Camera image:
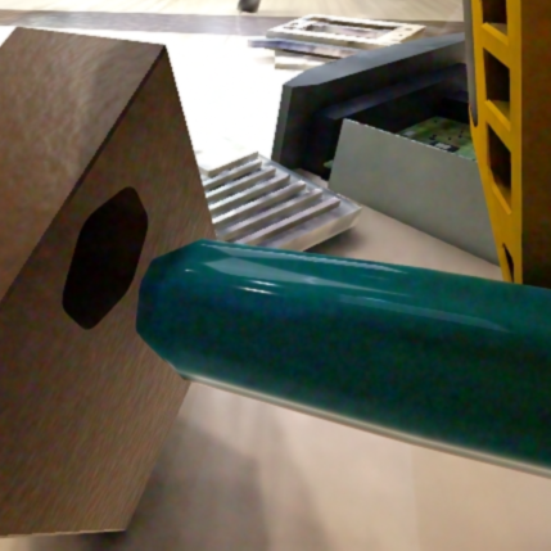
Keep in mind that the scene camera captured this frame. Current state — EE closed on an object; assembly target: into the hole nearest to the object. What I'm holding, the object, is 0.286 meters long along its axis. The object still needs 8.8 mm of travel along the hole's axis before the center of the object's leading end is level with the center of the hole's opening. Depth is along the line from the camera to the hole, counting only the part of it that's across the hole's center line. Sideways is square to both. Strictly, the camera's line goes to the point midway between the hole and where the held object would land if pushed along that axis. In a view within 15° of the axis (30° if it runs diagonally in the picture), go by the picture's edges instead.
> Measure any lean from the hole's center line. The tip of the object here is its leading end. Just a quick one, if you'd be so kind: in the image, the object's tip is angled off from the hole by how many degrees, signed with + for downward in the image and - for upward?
+12°
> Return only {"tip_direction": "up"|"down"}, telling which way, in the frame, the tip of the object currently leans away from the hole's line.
{"tip_direction": "down"}
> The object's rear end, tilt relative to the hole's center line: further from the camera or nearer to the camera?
Further
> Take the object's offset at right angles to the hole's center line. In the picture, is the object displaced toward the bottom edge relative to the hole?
Yes
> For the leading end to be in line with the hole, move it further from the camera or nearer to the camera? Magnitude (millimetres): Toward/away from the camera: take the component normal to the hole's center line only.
1.6 mm further
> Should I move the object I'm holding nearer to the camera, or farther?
I should move it farther.
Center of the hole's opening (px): (109, 258)
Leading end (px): (143, 298)
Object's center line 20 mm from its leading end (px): (279, 326)
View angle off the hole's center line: 63°
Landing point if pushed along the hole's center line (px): (97, 277)
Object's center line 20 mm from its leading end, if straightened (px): (271, 356)
